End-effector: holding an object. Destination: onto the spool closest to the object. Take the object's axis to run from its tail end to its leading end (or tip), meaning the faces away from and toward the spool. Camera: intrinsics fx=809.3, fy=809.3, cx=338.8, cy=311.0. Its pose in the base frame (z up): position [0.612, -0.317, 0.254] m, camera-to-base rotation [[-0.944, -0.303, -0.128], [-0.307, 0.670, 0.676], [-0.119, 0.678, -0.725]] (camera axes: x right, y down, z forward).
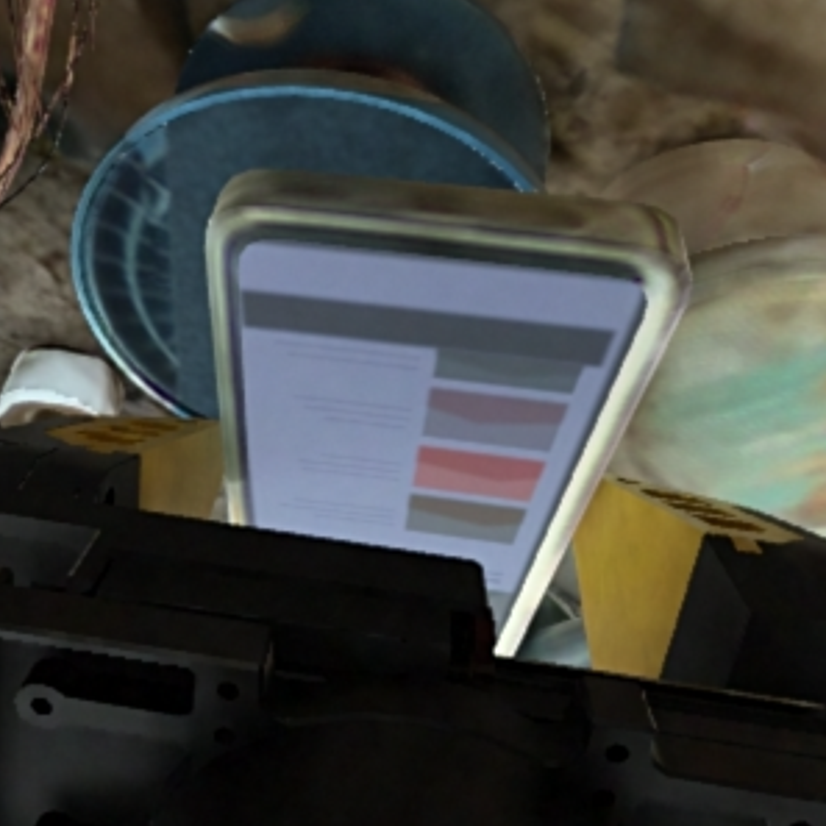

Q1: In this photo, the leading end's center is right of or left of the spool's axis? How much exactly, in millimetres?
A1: 26.0 mm right
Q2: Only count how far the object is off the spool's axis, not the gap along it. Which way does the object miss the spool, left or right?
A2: right
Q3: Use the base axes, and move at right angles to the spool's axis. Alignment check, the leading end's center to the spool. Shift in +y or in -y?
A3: -y
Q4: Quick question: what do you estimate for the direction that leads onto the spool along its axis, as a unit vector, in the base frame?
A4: [0.00, 0.00, -1.00]
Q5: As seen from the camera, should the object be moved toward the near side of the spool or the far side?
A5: near
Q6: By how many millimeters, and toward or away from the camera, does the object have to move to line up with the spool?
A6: 10.0 mm toward the camera.
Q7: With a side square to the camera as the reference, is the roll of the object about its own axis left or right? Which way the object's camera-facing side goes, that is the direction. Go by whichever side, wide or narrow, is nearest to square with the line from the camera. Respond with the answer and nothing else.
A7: right
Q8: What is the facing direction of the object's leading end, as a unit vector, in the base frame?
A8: [0.00, -0.07, -1.00]
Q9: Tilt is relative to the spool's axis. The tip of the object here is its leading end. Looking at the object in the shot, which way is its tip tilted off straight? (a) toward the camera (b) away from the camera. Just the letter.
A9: a
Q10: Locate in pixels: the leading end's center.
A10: (398, 466)
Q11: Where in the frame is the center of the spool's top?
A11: (316, 306)
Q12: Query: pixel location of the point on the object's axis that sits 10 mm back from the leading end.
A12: (394, 503)
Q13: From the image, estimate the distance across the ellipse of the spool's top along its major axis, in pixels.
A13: 479
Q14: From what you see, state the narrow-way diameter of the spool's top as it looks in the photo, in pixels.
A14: 352
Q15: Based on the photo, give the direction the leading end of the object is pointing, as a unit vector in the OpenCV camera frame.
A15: [0.14, -0.72, 0.68]
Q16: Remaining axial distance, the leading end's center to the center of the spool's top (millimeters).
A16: 40.4 mm
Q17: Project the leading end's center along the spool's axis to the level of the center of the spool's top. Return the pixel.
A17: (408, 346)
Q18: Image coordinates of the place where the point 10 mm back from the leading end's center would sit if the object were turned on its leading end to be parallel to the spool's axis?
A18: (395, 501)
